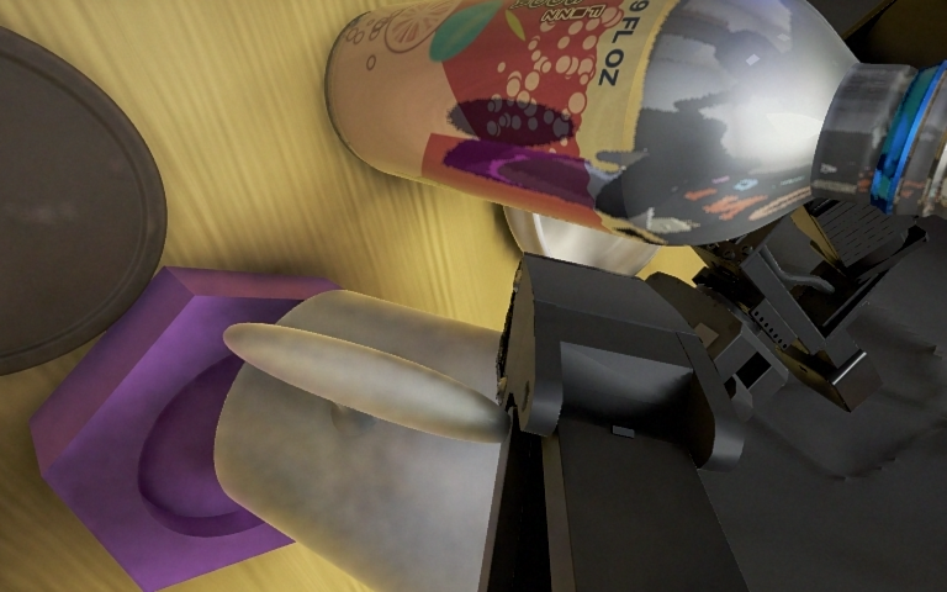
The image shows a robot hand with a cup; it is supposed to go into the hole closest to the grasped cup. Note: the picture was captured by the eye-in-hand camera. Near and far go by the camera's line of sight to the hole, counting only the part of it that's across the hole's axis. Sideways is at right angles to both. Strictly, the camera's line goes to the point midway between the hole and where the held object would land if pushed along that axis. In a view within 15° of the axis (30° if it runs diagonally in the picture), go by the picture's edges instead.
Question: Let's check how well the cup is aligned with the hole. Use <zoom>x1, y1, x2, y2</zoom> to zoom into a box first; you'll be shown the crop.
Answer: <zoom>50, 0, 580, 530</zoom>
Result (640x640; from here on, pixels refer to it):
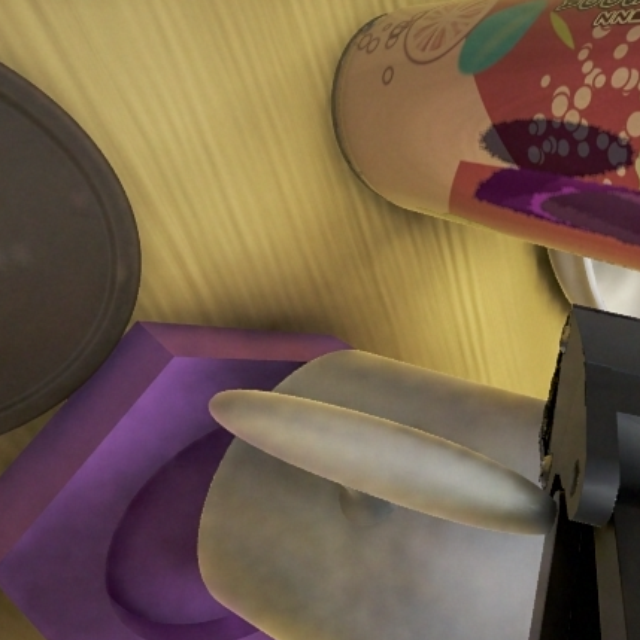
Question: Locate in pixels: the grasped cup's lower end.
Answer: (310, 474)
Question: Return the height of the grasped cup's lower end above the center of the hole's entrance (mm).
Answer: 15.0 mm
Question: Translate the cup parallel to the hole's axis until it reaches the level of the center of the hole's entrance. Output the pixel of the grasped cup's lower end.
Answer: (287, 452)
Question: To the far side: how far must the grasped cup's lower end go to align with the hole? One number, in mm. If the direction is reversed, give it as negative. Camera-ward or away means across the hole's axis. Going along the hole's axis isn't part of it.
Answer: 15.6
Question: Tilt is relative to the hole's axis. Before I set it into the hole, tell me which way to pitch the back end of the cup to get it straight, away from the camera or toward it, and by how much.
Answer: Toward the camera by 14°
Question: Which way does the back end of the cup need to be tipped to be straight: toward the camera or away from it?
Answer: The back end needs to be tipped toward the camera.
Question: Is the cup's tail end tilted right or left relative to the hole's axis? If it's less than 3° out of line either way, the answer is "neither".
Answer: right
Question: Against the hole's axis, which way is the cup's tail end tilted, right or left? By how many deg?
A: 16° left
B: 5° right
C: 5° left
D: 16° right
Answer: D
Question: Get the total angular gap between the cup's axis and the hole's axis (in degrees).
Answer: 21°
